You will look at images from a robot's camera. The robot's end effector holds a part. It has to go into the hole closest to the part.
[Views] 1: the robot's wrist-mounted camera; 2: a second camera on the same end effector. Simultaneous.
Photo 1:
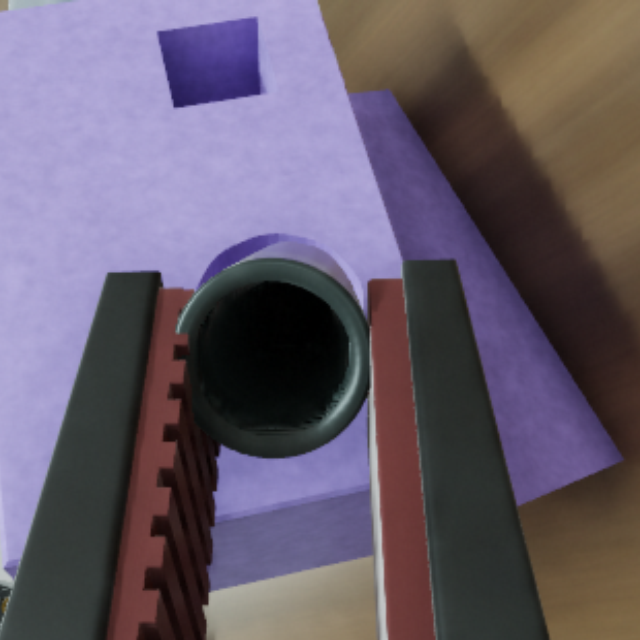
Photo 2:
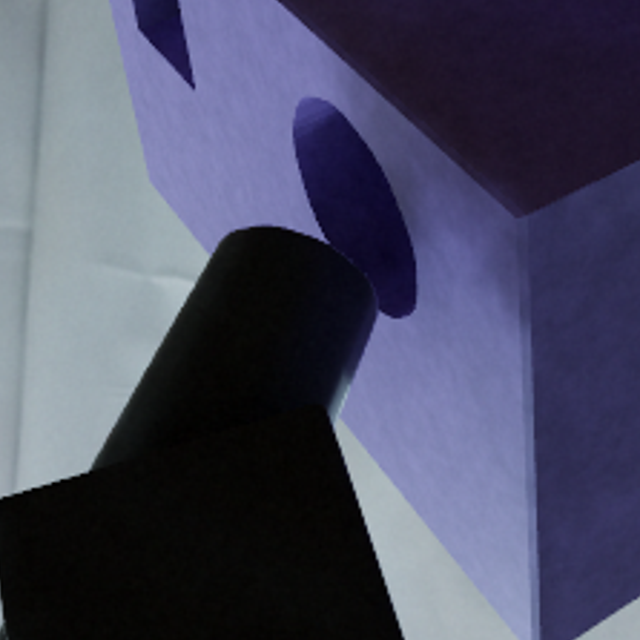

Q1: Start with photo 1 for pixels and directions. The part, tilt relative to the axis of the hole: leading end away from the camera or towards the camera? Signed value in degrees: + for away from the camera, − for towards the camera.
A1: 38

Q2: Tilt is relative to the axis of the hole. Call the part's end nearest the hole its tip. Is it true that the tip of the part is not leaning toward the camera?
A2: Yes

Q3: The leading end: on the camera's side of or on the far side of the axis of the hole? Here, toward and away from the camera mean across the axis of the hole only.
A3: Camera's side

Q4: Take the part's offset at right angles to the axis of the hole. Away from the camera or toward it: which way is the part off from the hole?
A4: toward

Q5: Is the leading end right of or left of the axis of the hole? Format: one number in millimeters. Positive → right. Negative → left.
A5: 1.6

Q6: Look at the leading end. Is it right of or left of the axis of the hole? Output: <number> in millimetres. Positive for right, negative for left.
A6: 1.6
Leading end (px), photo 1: [291, 304]
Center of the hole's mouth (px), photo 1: [279, 303]
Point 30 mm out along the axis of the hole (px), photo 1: [277, 152]
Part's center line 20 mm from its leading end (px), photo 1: [283, 329]
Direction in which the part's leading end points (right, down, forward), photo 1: [0.03, -0.19, 0.98]
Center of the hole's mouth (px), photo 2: [352, 208]
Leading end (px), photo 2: [299, 276]
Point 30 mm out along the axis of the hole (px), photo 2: [40, 353]
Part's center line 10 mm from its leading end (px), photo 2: [253, 373]
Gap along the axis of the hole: 8.4 mm
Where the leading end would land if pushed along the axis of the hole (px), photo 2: [382, 237]
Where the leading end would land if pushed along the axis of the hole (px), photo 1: [291, 338]
